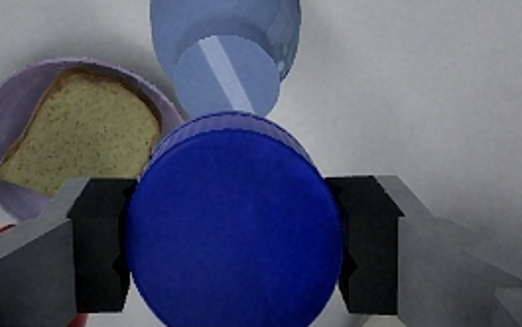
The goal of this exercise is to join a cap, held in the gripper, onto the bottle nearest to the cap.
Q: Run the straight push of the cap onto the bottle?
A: Not yet. Swing the cap's rear end 22.6° to the far side, pivoting on its leading end. Shift the cap 6 mm to the near side. Then push it straight on.

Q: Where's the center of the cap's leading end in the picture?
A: (230, 201)

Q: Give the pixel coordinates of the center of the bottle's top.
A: (226, 84)

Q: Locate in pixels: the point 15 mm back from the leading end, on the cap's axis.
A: (231, 233)

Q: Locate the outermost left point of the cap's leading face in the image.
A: (140, 202)

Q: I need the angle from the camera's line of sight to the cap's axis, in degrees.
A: 21.0°

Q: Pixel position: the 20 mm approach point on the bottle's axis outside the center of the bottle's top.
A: (228, 119)

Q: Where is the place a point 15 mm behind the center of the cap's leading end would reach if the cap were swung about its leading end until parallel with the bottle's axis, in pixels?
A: (232, 262)

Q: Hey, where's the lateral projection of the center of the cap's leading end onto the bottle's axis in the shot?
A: (230, 179)

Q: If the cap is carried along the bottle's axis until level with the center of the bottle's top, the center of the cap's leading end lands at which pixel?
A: (226, 100)
